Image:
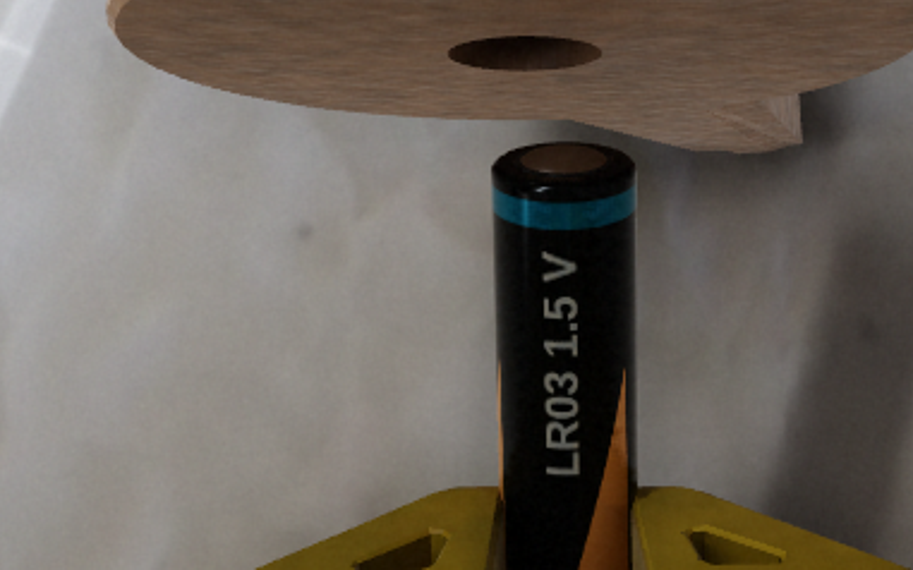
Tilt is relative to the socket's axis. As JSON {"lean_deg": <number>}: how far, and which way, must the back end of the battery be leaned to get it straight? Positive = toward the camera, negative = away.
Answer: {"lean_deg": 26}
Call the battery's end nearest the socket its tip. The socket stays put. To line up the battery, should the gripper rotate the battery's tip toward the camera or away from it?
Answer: Rotate the tip 26° away from the camera.
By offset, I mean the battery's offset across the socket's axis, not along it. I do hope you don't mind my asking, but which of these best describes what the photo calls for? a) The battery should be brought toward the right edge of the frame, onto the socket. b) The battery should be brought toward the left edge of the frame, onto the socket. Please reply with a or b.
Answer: b
